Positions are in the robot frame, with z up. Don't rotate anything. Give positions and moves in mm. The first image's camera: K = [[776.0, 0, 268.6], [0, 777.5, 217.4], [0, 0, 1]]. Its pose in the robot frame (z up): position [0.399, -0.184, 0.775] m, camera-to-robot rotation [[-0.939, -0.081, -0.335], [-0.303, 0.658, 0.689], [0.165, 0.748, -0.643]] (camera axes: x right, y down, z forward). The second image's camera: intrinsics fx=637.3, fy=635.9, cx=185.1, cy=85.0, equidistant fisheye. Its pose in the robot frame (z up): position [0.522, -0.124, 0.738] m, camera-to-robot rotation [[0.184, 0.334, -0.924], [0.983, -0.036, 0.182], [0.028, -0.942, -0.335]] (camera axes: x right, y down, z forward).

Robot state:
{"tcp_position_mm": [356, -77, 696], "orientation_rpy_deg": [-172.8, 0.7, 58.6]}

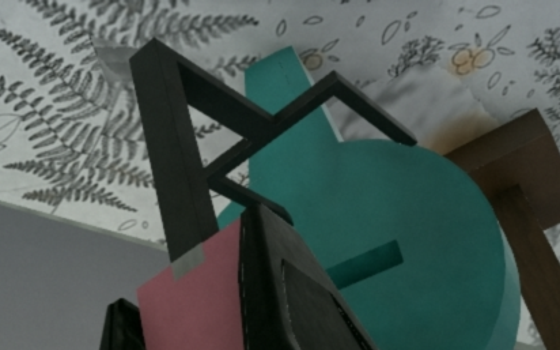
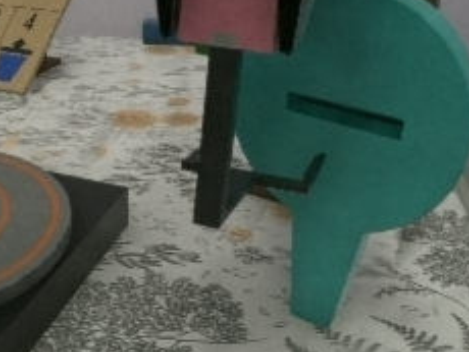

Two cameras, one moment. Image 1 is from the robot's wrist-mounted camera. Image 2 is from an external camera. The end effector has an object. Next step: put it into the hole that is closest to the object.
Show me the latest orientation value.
[-172.8, 0.7, 58.6]
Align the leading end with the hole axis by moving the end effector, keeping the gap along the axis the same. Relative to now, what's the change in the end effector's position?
[15, 15, 12]
